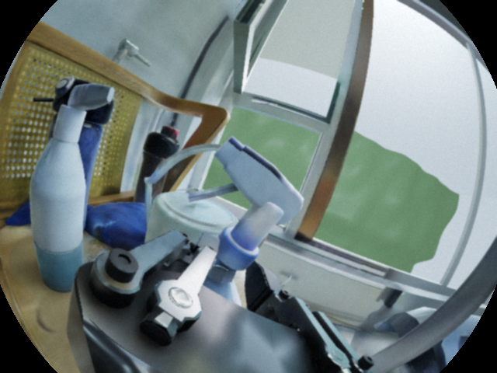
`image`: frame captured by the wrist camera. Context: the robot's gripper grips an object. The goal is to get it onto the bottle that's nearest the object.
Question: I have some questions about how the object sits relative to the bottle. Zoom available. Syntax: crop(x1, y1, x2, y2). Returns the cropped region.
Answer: crop(130, 160, 330, 360)
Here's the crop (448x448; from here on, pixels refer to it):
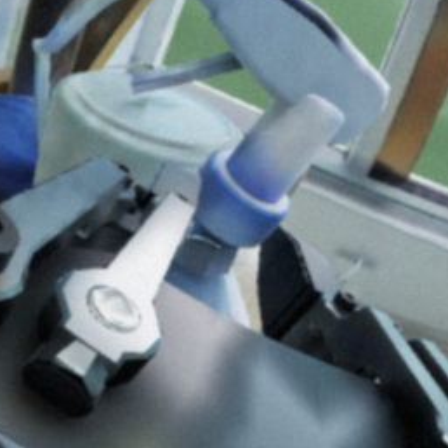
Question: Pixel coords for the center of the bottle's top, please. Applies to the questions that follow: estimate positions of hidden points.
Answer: [210, 228]
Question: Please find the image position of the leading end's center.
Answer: [225, 212]
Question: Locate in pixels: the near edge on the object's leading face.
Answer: [216, 236]
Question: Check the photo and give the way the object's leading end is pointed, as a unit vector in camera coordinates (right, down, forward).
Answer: [-0.59, 0.79, 0.16]
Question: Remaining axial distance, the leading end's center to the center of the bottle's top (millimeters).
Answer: 12 mm
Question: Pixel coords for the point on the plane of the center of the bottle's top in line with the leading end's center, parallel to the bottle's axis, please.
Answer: [214, 239]
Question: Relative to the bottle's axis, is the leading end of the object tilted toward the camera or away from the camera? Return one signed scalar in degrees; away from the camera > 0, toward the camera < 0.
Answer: 2.8
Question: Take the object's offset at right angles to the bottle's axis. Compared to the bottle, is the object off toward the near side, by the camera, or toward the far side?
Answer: Toward the near side, 6 mm.
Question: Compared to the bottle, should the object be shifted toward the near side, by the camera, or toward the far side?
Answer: Toward the far side, 6 mm.
